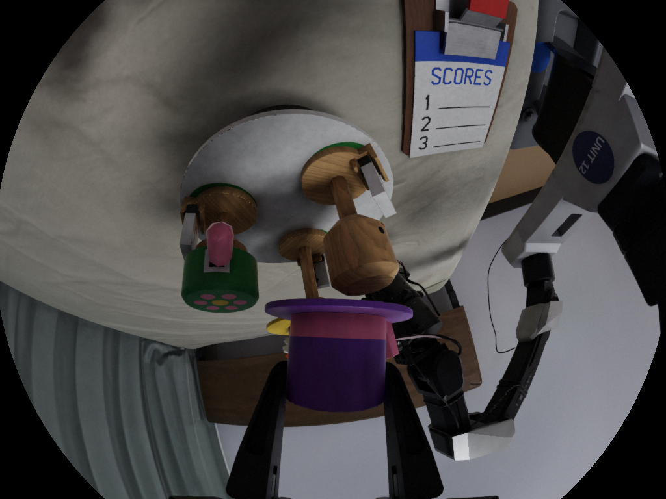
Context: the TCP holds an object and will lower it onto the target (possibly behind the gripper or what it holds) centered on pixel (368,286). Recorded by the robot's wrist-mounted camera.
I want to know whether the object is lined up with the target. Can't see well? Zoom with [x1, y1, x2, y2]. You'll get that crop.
[180, 190, 440, 450]
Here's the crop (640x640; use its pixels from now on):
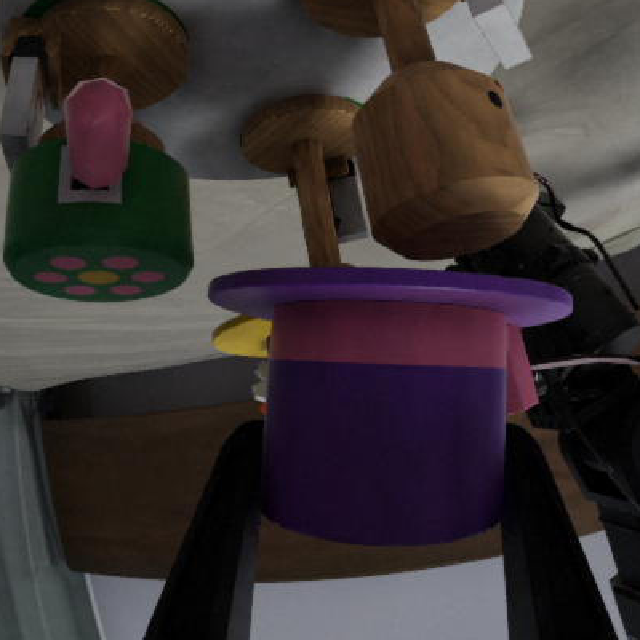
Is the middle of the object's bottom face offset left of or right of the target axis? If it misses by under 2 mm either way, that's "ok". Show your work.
Leading end at (390, 303), target at (462, 237)
Gap along the axis ≈ 10.3 mm
Pushed straight on, it lands at (380, 258)
Its miss has a component of 84.3 px left
Scale that way ≈ 4.61 px/mm
Offset = 84.3 / 4.61 = 18.3 mm
Answer: Left
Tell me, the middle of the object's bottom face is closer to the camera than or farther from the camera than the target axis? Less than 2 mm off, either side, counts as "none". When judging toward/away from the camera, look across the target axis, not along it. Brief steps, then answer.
Leading end at (390, 303), target at (462, 237)
Gap along the axis ≈ 10.3 mm
Pushed straight on, it lands at (380, 258)
Its miss has a component of 1.0 px farther from the camera
Scale that way ≈ 1.38 px/mm
Offset = 1.0 / 1.38 = 0.7 mm
Answer: none
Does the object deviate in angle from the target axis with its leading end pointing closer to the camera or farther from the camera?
Closer
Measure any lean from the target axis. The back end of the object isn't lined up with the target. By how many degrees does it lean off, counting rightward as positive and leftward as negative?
-14°
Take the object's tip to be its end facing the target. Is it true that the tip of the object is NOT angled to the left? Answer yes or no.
yes
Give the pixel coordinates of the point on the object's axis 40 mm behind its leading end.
(381, 489)
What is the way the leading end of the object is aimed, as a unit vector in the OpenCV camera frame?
[0.04, -0.91, 0.40]
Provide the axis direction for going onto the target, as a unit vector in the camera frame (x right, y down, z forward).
[-0.19, -0.86, 0.48]
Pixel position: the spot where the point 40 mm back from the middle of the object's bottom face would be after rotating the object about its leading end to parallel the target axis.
(429, 487)
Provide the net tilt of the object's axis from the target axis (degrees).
15°
